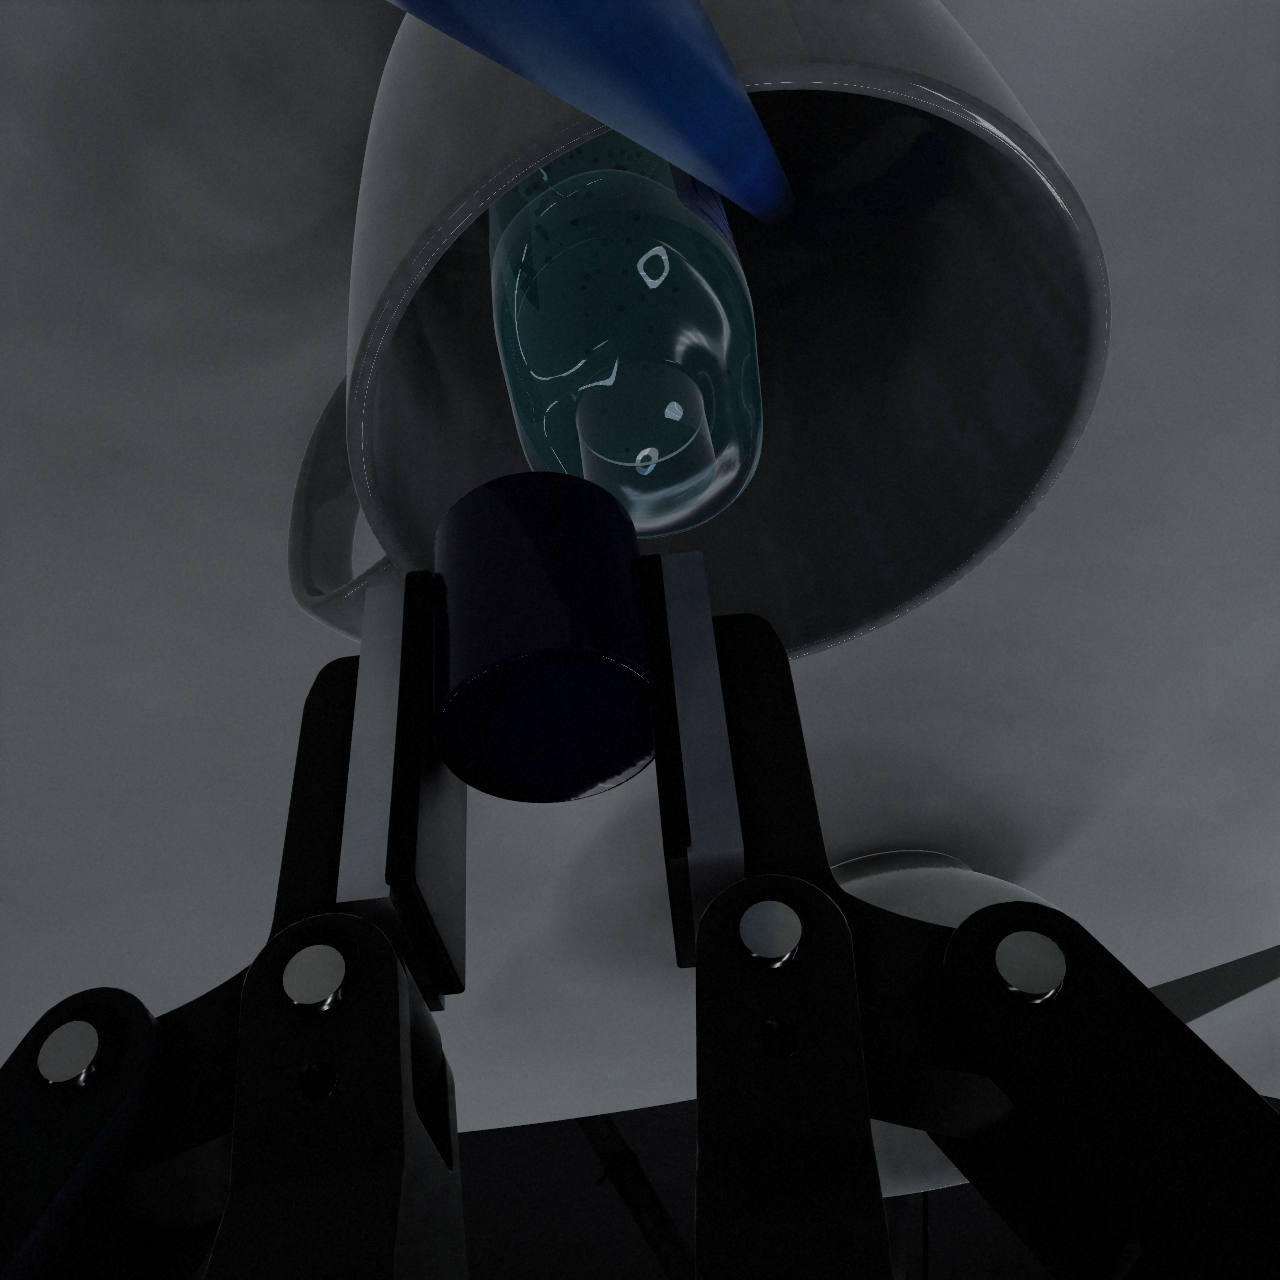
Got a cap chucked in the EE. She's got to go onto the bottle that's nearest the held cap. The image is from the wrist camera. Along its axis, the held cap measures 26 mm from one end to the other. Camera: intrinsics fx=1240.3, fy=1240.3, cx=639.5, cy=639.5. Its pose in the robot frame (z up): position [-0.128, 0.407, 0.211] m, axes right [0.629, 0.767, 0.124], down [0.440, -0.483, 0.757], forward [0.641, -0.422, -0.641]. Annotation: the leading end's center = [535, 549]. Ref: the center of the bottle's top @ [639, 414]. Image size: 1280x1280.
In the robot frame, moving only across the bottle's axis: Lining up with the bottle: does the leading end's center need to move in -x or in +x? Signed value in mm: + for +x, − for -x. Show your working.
Move right ≈ 13.9 mm, along [0.57, 0.82, 0.00]
Move away from the camera ≈ -2.1 mm, along [0.82, -0.57, 0.00]
x: 13.9 × 0.57 + -2.1 × 0.82 = 6.2 mm
Answer: 6.2
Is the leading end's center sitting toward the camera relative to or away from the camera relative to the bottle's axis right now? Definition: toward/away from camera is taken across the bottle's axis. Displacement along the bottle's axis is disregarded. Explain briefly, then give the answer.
Leading end at [535, 549], bottle at [639, 414]
Gap along the axis ≈ 17.6 mm
Pushed straight on, it lands at [525, 444]
Its miss has a component of 14.0 px away from the camera
Scale that way ≈ 6.54 px/mm
Offset = 14.0 / 6.54 = 2.1 mm
Answer: away
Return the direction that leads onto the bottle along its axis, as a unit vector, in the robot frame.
[0.00, 0.00, -1.00]
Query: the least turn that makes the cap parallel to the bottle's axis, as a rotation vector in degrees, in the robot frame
[2, 2, 0]
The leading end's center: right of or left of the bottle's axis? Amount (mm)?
left, 13.9 mm
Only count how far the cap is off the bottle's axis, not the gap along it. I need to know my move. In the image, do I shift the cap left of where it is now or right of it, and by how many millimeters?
Right of it, 13.9 mm
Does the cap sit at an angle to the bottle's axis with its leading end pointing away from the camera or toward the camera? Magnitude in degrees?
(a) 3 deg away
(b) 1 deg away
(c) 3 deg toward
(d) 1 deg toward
a
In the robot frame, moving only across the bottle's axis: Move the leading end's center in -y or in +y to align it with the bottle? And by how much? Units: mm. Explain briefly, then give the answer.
Move right ≈ 13.9 mm, along [0.57, 0.82, 0.00]
Move away from the camera ≈ -2.1 mm, along [0.82, -0.57, 0.00]
y: 13.9 × 0.82 + -2.1 × -0.57 = 12.6 mm
Answer: +y, 12.6 mm
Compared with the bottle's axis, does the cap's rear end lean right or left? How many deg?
0 deg
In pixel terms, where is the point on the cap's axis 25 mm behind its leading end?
[554, 724]
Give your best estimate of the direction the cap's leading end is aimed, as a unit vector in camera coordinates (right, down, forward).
[-0.13, -0.72, 0.68]
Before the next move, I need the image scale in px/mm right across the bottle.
8.5
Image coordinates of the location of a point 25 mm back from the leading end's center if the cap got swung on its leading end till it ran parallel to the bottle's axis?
[553, 732]
